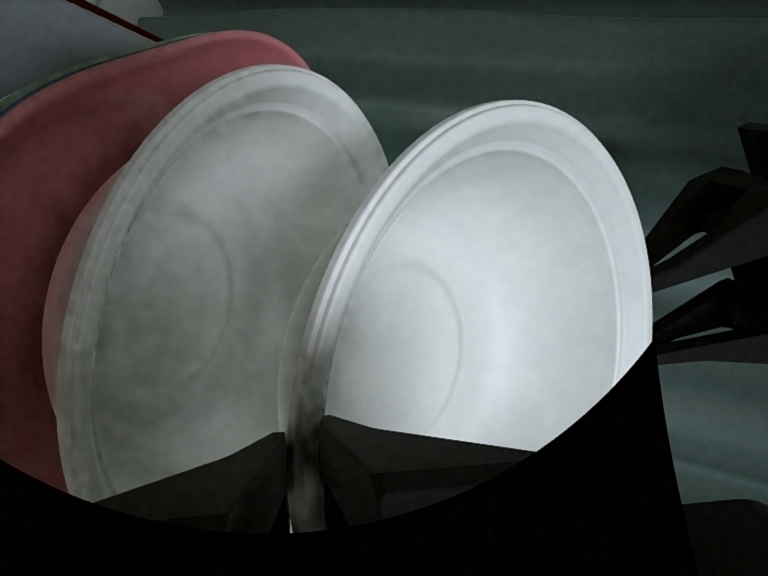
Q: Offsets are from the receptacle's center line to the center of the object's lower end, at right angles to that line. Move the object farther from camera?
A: No
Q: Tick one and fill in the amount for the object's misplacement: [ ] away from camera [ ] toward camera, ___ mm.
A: Away from camera, 24 mm
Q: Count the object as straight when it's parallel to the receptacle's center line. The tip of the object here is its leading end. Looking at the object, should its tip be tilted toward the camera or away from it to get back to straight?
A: toward
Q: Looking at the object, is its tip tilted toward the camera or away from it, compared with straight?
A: away
